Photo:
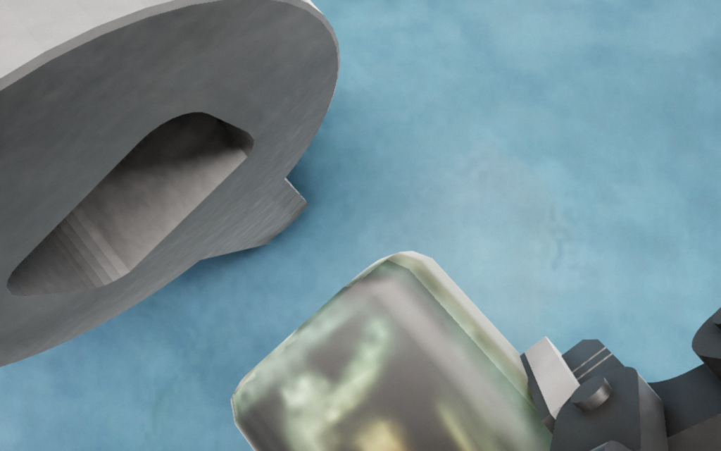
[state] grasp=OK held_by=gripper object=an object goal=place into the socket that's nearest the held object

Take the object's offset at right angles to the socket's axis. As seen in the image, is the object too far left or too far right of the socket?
Too far right
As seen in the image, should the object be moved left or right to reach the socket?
Left
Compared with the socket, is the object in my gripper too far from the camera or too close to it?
It's too close to the camera.
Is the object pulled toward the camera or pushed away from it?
pulled
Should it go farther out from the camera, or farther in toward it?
Farther out from the camera, 2.6 mm.
